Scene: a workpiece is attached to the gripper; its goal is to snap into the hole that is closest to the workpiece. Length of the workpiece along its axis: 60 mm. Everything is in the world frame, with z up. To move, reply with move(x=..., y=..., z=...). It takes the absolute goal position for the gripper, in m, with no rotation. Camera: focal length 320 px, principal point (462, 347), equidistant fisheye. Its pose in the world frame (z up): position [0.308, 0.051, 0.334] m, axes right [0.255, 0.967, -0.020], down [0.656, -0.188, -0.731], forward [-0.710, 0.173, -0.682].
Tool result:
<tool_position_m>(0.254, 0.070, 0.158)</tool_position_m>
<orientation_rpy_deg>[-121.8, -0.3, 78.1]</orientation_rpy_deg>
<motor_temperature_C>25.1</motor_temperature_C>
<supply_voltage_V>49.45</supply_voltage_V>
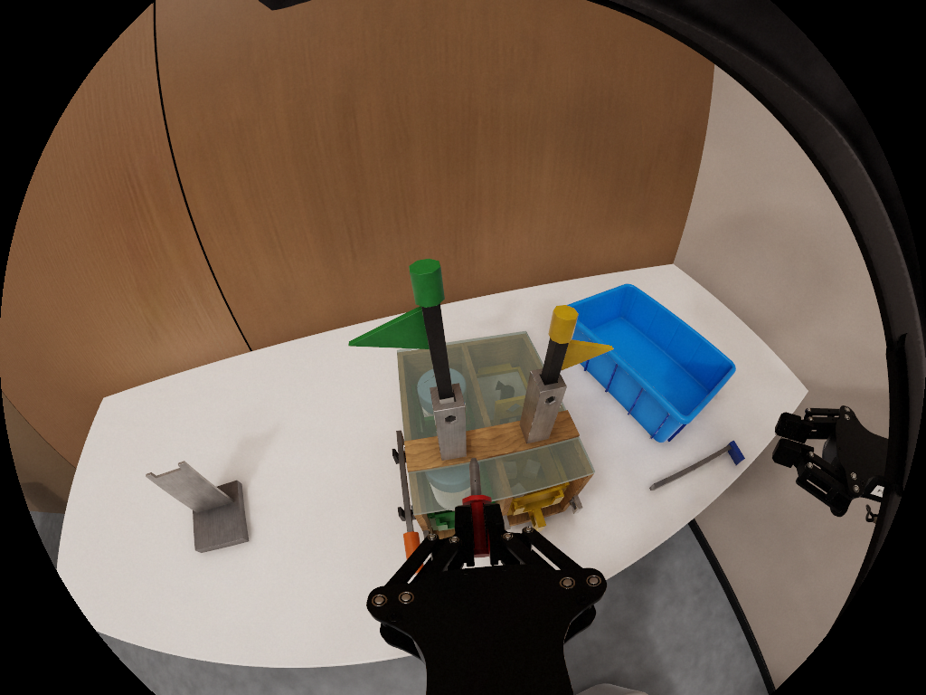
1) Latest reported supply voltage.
49.45 V
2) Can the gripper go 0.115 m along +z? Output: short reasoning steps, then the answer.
Now at (0.254, 0.070, 0.158)
Move by (0.000, 0.000, 0.115)
x: 0.254 + 0.000 = 0.254
y: 0.070 + 0.000 = 0.070
z: 0.158 + 0.115 = 0.273
Final answer: move(x=0.254, y=0.070, z=0.273)
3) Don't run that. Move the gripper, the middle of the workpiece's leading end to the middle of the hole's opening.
move(x=0.223, y=0.063, z=0.160)
